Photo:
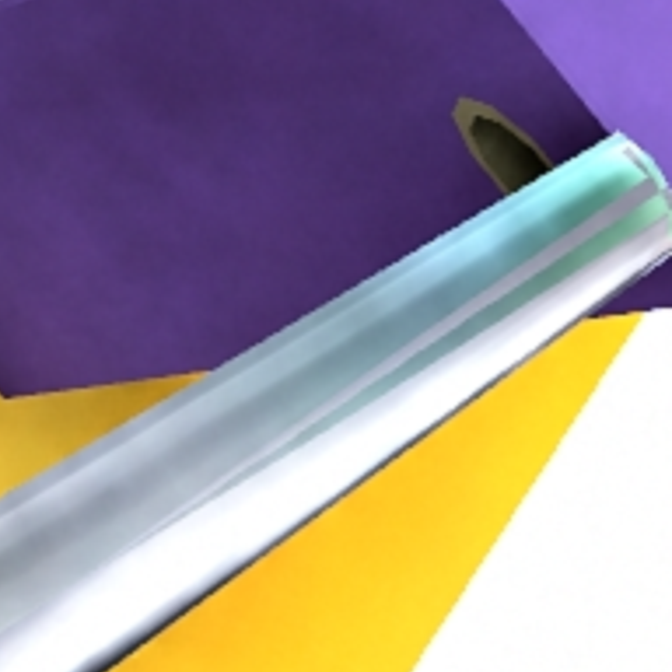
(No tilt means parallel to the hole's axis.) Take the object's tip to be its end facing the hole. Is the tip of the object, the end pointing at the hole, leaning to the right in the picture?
Yes
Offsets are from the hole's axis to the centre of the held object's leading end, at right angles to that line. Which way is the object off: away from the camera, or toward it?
toward
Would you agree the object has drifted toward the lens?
Yes
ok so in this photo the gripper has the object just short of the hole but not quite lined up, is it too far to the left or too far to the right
too far to the right
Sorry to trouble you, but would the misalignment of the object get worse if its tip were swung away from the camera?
No
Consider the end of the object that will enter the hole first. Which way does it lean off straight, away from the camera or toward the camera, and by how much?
Toward the camera, 12.9°
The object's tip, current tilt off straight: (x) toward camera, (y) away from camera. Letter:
x
